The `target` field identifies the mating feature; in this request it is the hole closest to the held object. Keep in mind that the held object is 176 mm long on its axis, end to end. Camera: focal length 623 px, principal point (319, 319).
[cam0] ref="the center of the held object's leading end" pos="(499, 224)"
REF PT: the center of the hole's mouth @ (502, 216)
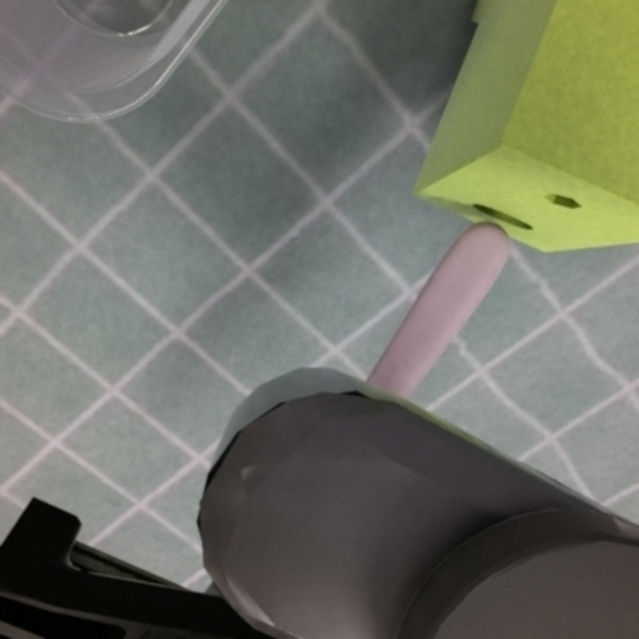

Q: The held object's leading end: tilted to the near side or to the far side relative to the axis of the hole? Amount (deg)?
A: Near side, 15°

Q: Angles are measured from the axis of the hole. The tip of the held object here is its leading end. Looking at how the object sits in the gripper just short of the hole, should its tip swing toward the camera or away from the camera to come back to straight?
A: Its tip should swing 15° away from the camera.

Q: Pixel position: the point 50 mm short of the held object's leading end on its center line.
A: (399, 366)

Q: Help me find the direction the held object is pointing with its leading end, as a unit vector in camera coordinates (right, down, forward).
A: [0.51, -0.80, -0.31]

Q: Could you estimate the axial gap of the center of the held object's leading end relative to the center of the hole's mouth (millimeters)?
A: 2.4 mm

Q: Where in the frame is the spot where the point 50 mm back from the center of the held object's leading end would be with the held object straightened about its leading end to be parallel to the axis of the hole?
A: (431, 393)

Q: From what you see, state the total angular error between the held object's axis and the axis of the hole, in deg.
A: 20°
